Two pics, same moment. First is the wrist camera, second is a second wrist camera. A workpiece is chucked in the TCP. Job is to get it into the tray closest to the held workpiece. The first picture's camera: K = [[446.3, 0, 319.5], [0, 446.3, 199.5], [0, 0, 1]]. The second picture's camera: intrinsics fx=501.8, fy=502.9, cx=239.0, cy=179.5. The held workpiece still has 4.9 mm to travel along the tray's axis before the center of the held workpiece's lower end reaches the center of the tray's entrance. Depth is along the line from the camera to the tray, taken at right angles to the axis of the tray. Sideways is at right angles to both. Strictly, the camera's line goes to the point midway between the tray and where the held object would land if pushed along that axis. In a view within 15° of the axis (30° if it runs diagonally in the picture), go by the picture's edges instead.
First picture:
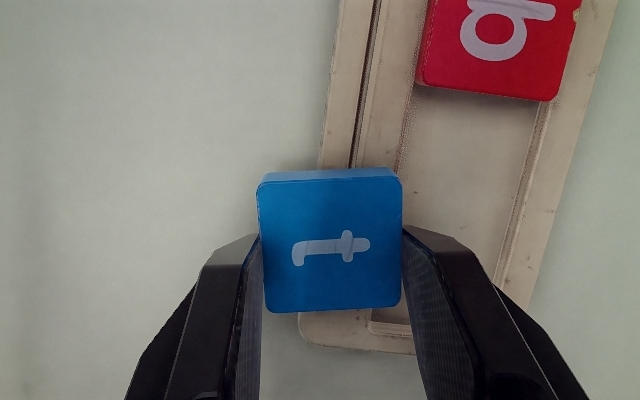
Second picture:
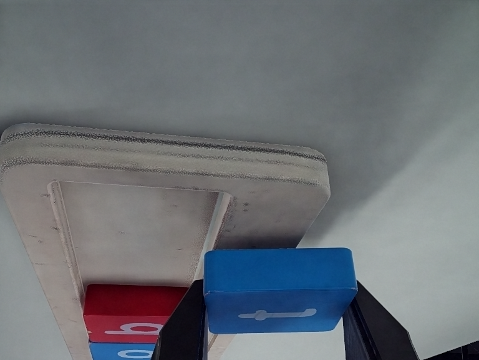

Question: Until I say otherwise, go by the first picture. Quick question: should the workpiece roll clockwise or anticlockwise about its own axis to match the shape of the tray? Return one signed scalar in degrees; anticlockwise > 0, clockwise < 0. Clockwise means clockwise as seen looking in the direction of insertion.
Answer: -10

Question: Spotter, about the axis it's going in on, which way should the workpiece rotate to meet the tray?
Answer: Clockwise
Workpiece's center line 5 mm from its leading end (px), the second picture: (275, 296)
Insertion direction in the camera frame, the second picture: [-0.03, -0.85, 0.52]
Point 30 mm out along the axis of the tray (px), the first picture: (502, 274)
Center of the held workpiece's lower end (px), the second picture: (273, 275)
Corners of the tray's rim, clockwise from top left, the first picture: (414, 78), (552, 97), (486, 343), (368, 331)
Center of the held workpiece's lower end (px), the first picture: (329, 233)
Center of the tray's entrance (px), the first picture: (453, 223)
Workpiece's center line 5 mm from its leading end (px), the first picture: (330, 240)
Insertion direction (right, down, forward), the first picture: [-0.02, -0.28, 0.96]
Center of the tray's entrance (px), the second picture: (140, 258)
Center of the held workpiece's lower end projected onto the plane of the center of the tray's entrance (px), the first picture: (328, 226)

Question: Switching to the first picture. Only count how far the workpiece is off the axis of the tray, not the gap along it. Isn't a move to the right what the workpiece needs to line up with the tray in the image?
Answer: Yes

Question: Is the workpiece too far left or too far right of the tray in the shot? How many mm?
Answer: Left, 28.5 mm
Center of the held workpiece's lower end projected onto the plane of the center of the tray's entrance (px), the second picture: (272, 256)

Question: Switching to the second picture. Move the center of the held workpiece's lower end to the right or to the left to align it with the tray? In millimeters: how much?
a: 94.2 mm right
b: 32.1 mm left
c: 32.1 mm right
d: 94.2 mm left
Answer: b
